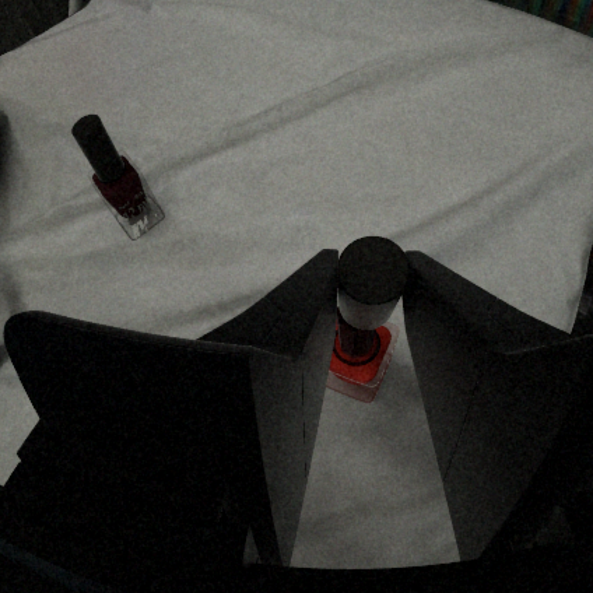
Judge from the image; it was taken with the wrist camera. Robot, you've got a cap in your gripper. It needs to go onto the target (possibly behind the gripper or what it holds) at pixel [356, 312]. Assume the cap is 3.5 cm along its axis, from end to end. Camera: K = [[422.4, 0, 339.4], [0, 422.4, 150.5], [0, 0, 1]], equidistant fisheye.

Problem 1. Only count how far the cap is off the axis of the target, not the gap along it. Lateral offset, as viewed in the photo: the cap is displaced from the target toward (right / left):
Right
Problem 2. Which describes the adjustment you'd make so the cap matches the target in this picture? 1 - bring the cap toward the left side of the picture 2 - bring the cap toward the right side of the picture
1
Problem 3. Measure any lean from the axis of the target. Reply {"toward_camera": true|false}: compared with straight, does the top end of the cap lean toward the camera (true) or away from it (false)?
{"toward_camera": true}
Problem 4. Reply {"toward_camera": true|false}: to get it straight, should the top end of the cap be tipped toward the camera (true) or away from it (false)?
{"toward_camera": false}
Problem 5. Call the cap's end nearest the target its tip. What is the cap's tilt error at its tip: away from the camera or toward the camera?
The tip is off by 9.6° away from the camera.
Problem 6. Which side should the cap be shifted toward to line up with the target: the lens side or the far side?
the lens side
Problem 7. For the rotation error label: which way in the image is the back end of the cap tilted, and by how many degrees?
Right, 1.7°
